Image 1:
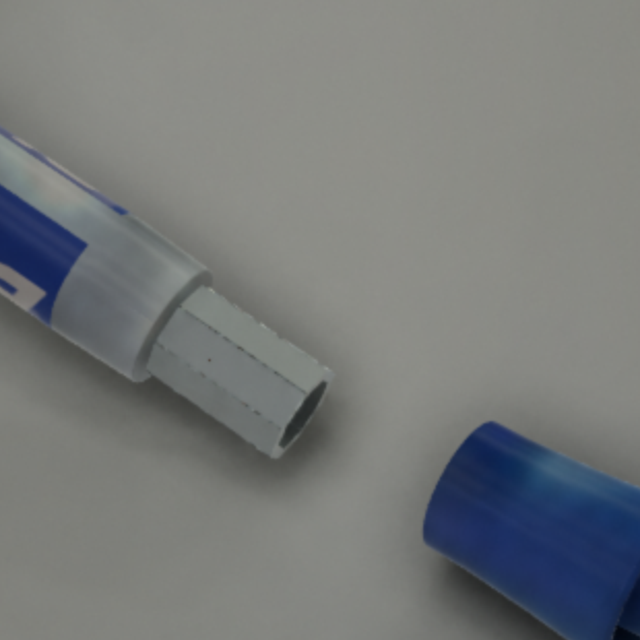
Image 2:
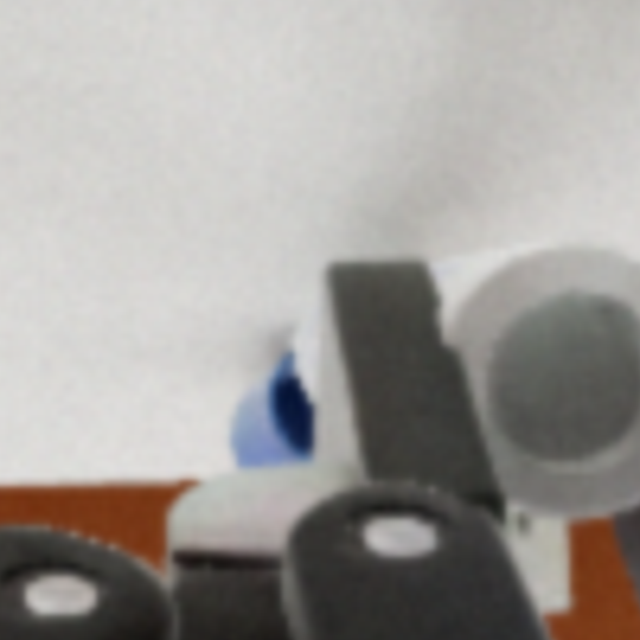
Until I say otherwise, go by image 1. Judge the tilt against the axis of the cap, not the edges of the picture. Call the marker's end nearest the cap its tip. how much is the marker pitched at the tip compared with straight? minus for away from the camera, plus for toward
-13°
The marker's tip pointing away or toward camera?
away
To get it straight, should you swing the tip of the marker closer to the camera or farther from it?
closer
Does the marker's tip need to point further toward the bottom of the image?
No
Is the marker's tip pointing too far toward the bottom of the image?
Yes
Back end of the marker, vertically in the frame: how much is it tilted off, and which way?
5°, up
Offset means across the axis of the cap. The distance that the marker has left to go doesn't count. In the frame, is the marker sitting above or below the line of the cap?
Below
